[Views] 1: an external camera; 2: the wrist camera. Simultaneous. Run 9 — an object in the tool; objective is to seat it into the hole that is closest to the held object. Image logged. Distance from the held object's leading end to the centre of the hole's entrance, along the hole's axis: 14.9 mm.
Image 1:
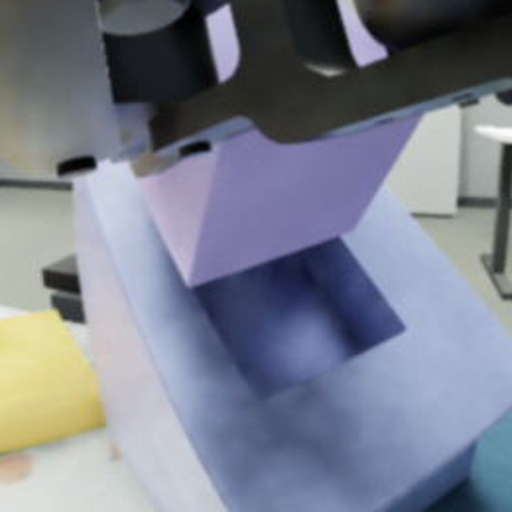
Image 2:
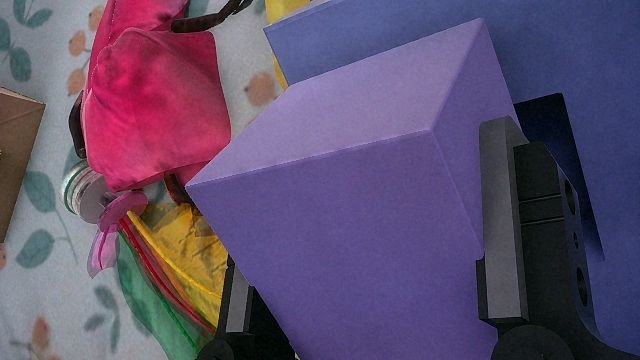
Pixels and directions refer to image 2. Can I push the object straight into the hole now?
No. Swing the object's back end 6° nearer to the camera, pivoting on its leading end. Shift the object 22.0 mm to the right and 18.2 mm further from the camera. Then guide it straight in.
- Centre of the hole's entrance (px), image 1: (290, 287)
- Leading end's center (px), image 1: (234, 185)
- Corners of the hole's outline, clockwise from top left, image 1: (166, 235), (317, 205), (410, 331), (252, 402)
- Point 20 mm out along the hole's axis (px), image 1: (314, 241)
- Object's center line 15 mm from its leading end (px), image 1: (246, 146)
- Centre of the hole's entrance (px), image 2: (485, 201)
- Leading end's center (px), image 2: (416, 145)
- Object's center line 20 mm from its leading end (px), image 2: (394, 188)
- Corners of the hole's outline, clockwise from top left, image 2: (369, 141), (561, 91), (608, 263), (427, 284)
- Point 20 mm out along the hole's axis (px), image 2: (476, 240)
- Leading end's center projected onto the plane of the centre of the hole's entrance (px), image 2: (428, 122)
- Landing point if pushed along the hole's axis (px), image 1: (223, 221)
